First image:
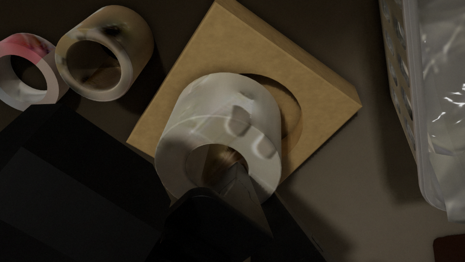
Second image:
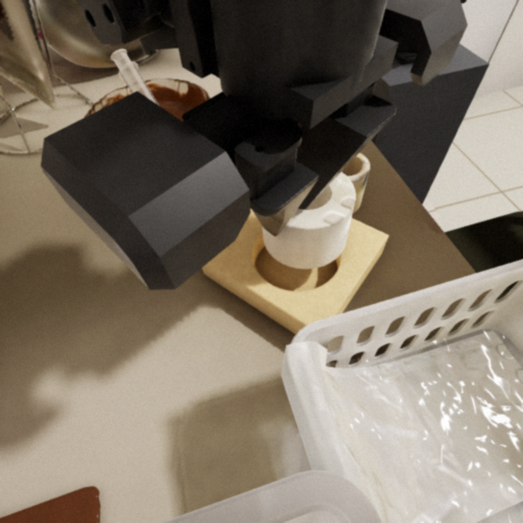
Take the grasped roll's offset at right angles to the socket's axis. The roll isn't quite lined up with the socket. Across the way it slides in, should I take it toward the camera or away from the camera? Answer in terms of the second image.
toward
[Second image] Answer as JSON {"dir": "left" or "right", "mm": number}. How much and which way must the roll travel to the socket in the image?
{"dir": "left", "mm": 5}
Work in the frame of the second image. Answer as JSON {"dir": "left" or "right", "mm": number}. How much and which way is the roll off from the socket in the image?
{"dir": "right", "mm": 5}
